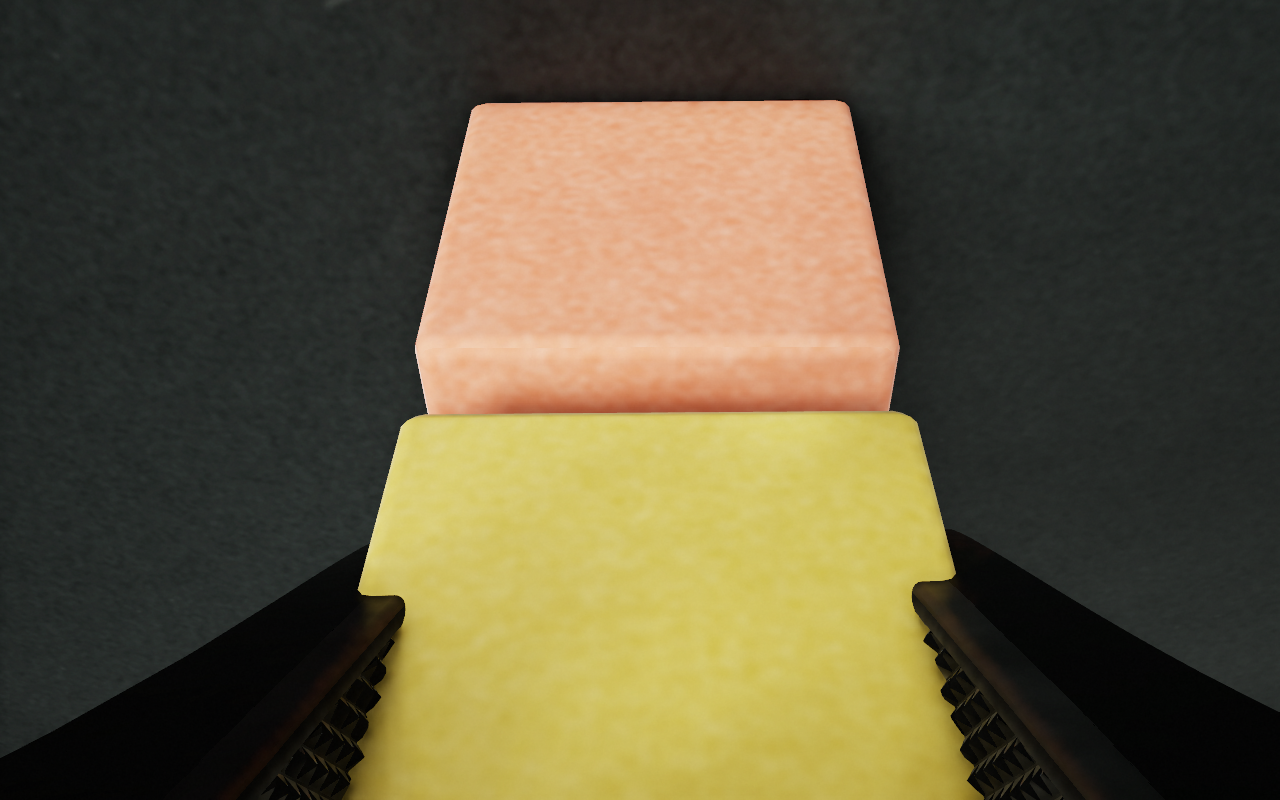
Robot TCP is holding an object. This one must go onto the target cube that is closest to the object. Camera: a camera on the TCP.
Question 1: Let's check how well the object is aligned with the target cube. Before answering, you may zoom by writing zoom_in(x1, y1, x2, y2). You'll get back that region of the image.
zoom_in(300, 10, 1090, 800)
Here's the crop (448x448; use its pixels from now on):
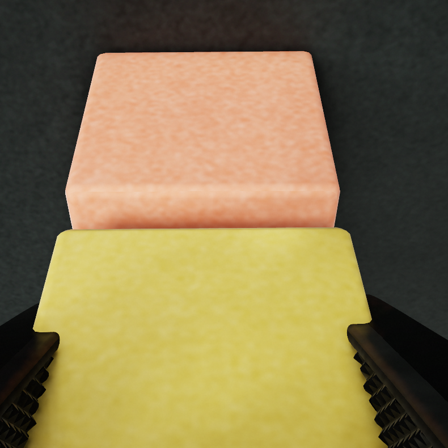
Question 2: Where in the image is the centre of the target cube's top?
(202, 284)
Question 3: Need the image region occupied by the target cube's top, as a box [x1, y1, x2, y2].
[61, 190, 342, 358]
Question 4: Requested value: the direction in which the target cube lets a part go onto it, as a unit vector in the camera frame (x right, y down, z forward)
[0.03, -0.69, 0.73]
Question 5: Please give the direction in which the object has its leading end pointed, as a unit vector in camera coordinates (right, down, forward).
[0.02, -0.63, 0.78]
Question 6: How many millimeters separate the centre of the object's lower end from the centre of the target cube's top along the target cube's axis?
6.6 mm
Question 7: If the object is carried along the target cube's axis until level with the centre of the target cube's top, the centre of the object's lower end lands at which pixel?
(205, 286)
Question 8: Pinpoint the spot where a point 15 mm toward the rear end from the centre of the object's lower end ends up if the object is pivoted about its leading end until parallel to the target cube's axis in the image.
(202, 425)
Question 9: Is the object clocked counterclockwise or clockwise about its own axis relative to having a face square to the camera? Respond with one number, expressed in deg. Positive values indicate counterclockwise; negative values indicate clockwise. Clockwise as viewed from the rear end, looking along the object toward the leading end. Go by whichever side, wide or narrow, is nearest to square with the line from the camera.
1
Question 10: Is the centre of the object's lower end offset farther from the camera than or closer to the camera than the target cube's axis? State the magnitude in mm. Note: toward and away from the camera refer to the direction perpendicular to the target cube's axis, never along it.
Farther, 0.2 mm
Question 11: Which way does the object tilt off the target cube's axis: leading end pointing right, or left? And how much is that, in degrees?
Left, 1 degree
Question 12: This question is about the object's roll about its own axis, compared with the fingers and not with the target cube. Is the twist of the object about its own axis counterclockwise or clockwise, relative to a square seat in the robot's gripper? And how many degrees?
Clockwise, 1 degree
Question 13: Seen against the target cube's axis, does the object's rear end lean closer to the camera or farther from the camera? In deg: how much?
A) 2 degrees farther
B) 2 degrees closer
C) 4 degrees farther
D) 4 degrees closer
D
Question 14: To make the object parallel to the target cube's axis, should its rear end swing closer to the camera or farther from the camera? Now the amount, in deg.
Farther, 4 degrees
